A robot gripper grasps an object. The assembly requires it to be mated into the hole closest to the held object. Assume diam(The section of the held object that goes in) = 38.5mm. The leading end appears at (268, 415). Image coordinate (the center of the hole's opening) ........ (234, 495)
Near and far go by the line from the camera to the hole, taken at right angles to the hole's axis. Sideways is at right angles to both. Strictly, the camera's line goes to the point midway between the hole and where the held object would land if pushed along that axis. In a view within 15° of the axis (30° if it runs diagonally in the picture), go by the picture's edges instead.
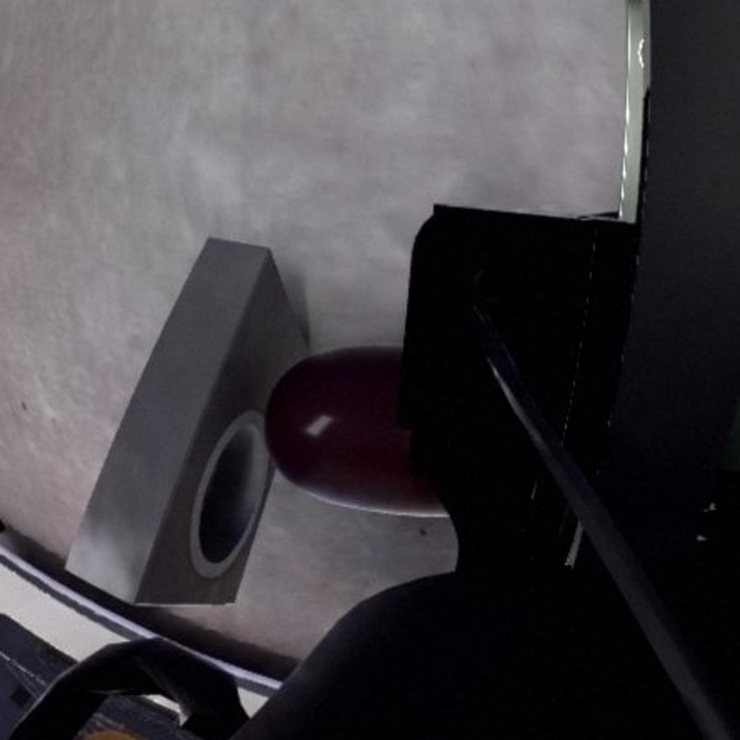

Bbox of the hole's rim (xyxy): [199, 425, 263, 563]
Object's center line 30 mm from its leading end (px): (382, 431)
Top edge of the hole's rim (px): (253, 425)
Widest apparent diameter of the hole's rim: 143 px
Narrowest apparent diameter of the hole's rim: 52 px
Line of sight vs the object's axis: 72°
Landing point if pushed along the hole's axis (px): (254, 411)

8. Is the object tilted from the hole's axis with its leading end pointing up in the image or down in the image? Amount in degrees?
Down, 5°

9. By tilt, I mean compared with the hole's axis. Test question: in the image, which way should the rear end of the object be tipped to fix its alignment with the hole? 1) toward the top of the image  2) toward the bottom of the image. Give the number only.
2

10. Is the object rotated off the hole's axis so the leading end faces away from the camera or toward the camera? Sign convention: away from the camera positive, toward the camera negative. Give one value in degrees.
0
